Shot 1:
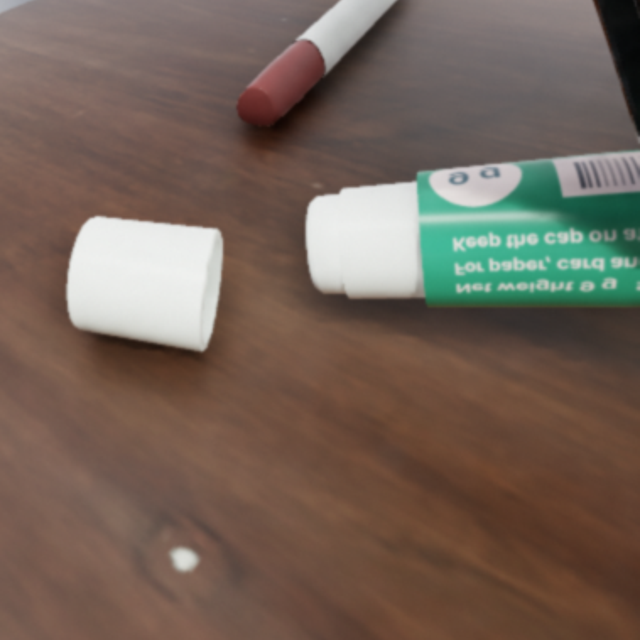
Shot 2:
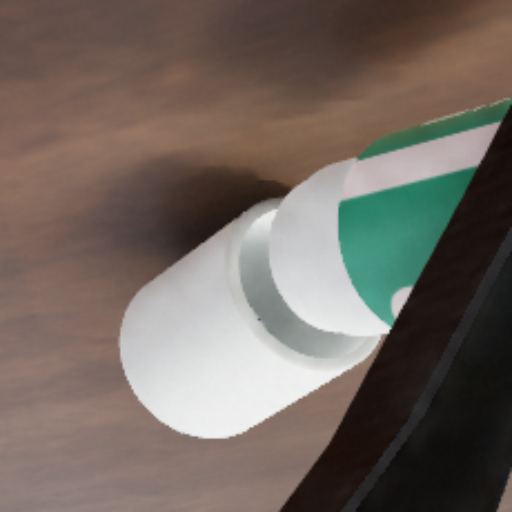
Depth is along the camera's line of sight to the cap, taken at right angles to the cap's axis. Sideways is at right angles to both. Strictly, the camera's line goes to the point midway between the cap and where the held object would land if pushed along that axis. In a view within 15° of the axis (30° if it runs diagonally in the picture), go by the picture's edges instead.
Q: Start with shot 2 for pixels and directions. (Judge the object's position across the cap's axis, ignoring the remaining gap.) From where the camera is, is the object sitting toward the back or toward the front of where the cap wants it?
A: front

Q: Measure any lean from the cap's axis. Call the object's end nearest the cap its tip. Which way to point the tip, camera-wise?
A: Toward the camera.

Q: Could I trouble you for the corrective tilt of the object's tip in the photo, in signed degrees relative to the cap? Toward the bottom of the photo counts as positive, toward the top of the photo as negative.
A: +13°

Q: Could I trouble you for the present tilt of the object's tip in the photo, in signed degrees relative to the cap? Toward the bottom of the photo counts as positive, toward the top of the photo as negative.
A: -13°

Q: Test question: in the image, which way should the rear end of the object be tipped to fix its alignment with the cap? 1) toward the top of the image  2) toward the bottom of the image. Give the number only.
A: 1
